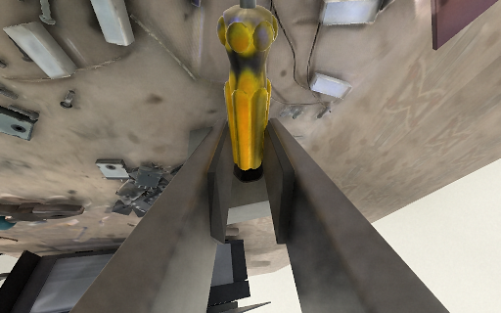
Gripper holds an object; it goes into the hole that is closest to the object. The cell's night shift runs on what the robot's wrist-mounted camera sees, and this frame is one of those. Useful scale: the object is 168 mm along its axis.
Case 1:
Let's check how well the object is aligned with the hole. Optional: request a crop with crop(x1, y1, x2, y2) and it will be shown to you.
crop(170, 10, 360, 200)
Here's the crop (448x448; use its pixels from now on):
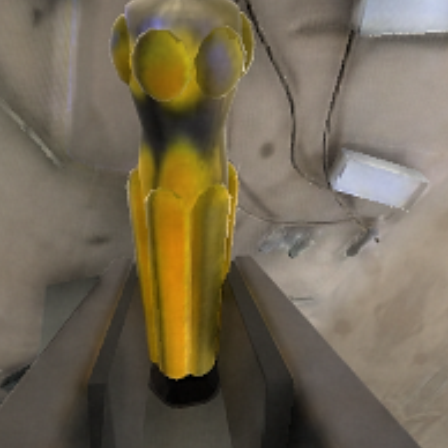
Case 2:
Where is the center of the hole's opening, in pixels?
(186, 374)
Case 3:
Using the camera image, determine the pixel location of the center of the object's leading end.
(183, 355)
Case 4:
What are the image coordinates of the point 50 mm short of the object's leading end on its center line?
(182, 163)
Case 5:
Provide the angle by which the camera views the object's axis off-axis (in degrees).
38°
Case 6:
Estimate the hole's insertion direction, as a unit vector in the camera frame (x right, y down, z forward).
[0.11, 0.64, 0.76]
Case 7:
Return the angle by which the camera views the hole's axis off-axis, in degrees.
36°
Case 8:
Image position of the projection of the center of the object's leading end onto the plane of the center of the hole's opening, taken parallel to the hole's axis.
(188, 378)
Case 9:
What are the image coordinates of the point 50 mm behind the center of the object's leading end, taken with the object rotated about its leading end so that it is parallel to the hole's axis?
(147, 164)
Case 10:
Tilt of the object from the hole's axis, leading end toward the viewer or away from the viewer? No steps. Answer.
Away
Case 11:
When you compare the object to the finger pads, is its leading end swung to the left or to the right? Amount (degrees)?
Left, 1°
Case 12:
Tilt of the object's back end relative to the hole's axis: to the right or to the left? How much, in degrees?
Right, 6°
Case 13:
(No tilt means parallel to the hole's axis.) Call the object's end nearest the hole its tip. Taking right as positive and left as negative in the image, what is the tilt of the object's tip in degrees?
-6°
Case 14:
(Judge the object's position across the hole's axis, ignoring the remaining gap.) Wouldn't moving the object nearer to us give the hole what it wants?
No
